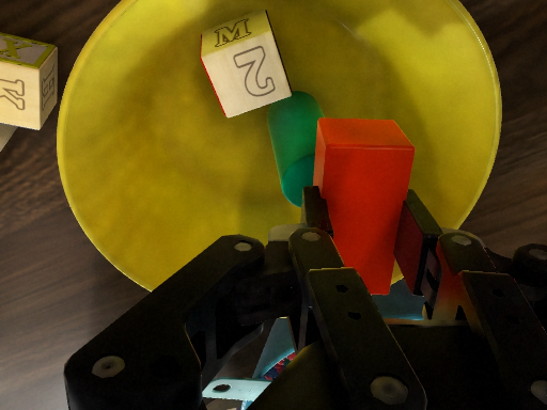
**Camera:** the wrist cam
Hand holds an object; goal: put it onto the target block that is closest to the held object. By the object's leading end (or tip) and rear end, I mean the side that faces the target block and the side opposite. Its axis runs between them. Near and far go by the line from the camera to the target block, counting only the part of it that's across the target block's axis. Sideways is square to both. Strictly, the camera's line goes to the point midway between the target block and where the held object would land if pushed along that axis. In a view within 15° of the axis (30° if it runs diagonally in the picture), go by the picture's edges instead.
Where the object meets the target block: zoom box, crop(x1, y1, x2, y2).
crop(270, 70, 480, 280)
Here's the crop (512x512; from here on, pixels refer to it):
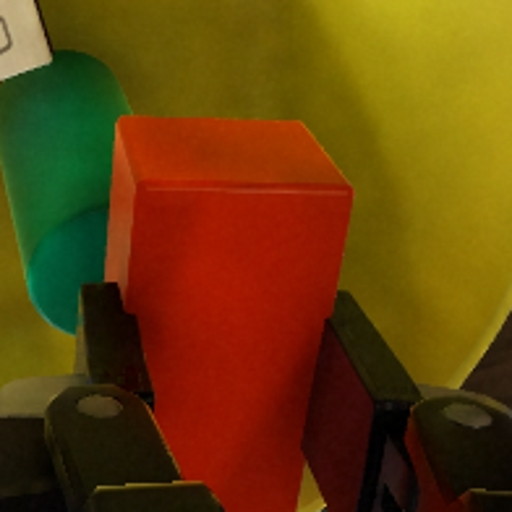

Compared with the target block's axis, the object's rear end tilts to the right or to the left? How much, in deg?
2° left

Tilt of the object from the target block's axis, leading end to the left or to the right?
right

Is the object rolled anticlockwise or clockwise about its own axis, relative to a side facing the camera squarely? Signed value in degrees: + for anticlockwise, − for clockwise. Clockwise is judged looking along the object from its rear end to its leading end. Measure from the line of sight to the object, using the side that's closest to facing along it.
-22

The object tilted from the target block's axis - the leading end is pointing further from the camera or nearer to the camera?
further
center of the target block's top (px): (110, 276)
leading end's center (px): (189, 291)
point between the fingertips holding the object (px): (203, 349)
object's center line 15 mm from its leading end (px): (203, 334)
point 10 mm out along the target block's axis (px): (121, 311)
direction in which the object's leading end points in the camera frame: [0.00, -0.47, 0.89]
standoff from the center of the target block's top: 8 mm
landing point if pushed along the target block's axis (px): (178, 263)
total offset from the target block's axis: 12 mm
